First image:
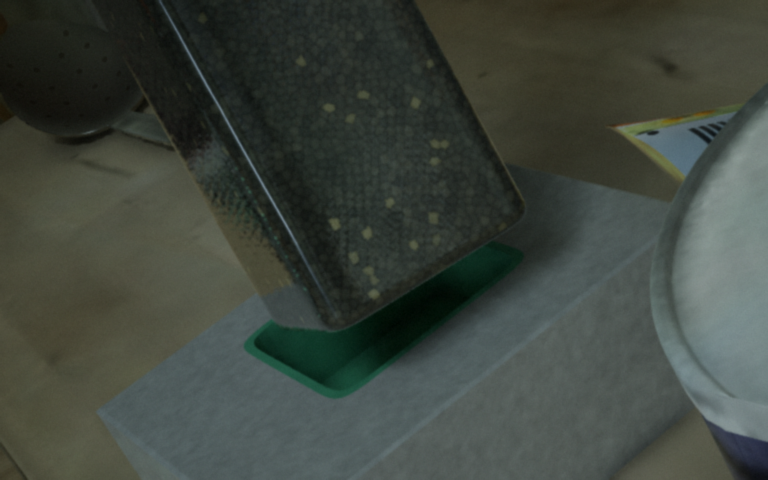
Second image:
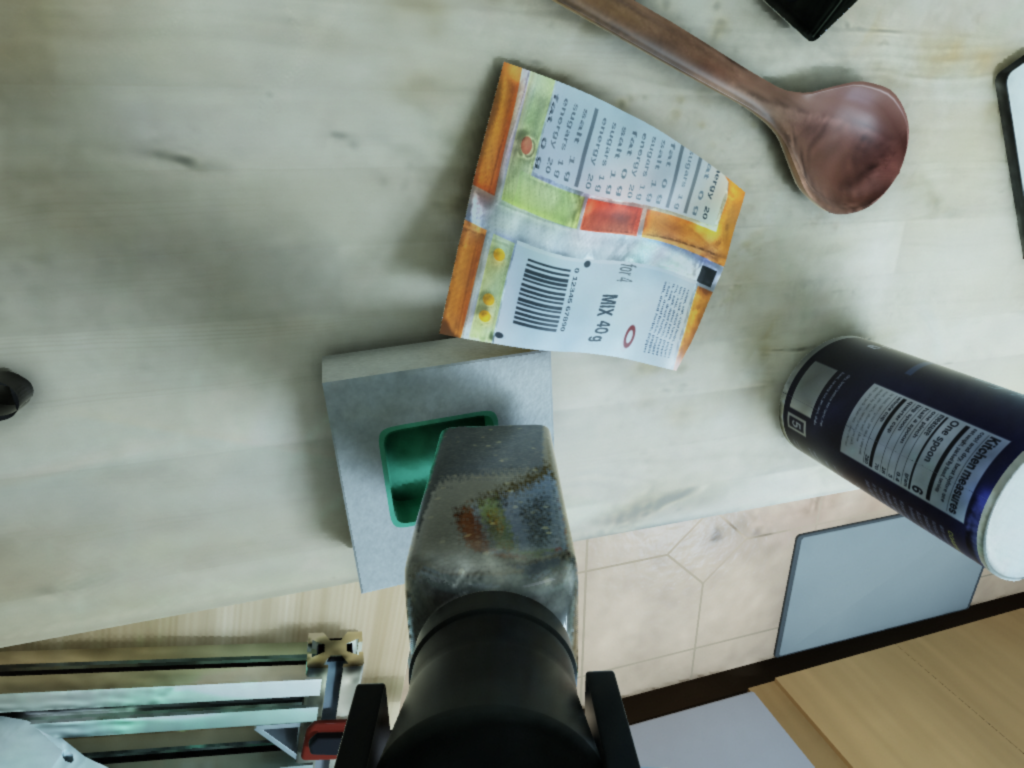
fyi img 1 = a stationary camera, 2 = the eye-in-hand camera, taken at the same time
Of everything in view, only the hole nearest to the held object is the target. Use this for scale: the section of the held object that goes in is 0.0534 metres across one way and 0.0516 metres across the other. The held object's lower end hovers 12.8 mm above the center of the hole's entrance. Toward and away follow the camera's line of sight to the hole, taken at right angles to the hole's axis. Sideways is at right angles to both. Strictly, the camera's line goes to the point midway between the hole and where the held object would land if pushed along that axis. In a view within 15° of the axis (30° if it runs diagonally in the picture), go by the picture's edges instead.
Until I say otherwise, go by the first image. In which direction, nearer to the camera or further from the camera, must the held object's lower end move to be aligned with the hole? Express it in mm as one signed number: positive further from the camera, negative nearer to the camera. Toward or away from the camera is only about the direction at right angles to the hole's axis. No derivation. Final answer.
22.6
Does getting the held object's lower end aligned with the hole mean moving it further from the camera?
yes
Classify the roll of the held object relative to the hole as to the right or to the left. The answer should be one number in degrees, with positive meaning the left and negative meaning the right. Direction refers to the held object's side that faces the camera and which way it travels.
2
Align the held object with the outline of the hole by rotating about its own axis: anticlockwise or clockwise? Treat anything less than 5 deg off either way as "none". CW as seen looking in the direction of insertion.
none
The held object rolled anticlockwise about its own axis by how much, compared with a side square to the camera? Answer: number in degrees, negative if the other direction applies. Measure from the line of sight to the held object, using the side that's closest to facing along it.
16
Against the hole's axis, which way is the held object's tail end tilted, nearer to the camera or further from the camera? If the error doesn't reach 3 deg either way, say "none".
further
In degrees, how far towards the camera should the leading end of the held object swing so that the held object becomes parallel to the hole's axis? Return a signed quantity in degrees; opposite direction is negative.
-16
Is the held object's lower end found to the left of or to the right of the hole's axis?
right
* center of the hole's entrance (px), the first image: [378, 301]
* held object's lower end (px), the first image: [401, 277]
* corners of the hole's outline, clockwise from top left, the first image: [245, 342], [409, 221], [521, 257], [342, 396]
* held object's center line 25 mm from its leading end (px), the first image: [346, 178]
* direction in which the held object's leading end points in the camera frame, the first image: [0.48, 0.87, 0.11]
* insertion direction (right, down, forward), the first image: [0.45, 0.81, 0.39]
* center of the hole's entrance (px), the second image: [444, 470]
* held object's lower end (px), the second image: [496, 473]
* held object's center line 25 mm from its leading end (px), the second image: [496, 496]
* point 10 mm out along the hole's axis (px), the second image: [447, 479]
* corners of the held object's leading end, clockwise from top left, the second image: [440, 426], [549, 422], [550, 517], [446, 520]
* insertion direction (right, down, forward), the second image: [-0.28, -0.34, 0.90]
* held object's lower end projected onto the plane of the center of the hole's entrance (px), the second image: [490, 461]
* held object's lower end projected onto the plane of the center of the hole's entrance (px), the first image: [426, 322]
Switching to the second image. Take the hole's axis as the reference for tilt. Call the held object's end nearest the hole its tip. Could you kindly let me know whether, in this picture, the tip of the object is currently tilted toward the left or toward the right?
The tip is tilted toward the right.
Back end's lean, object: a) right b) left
b
